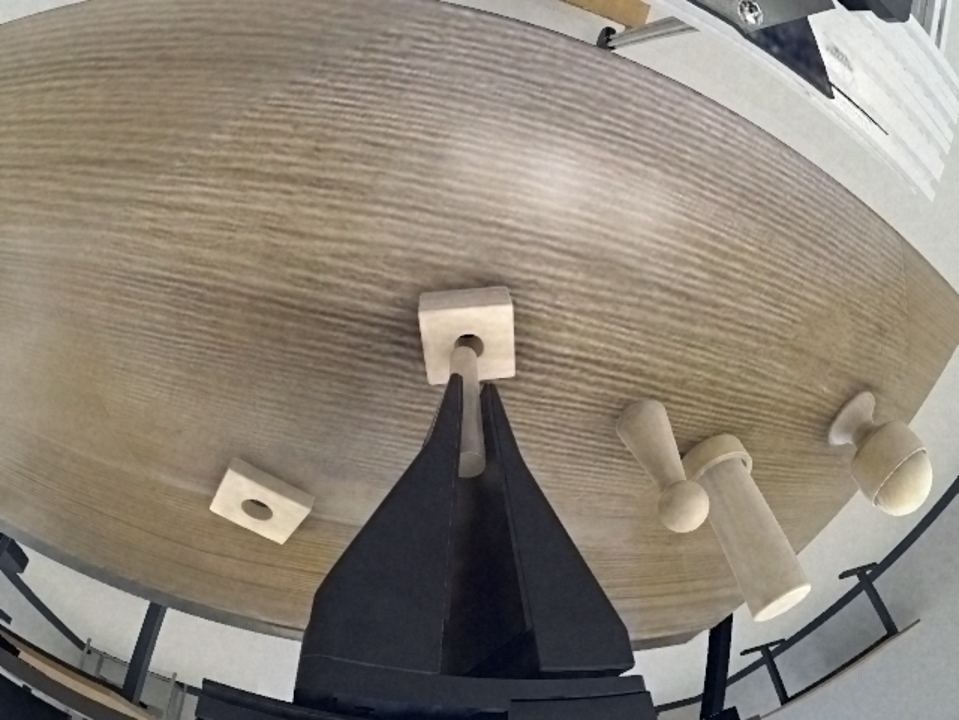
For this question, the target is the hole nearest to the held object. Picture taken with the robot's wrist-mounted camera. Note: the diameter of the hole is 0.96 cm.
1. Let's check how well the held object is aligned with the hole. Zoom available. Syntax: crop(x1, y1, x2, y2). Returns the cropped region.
crop(380, 290, 530, 440)
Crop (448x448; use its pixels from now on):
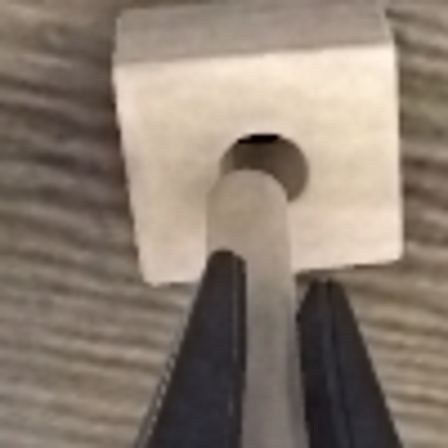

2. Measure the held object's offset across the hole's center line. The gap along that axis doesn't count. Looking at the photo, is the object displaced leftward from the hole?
Yes

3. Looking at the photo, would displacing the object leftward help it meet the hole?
No

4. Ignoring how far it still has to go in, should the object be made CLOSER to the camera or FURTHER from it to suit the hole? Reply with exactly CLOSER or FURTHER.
CLOSER

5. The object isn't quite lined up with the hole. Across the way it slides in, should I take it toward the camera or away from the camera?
toward

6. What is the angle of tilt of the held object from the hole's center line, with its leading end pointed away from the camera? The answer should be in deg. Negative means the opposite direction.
0

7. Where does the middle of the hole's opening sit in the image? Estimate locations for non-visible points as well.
(263, 174)

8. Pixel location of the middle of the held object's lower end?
(246, 201)

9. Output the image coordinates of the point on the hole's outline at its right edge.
(307, 170)

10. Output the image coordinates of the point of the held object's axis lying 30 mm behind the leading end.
(254, 379)

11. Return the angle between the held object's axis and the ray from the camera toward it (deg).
33 degrees

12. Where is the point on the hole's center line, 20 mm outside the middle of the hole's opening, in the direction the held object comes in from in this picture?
(273, 280)

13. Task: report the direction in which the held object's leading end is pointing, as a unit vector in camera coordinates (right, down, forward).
[-0.05, -0.54, 0.84]

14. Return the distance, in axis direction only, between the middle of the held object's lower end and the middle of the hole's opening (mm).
2.5 mm

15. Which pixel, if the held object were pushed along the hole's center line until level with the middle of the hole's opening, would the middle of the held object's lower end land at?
(245, 189)

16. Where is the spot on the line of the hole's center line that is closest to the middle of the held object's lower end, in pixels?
(264, 186)
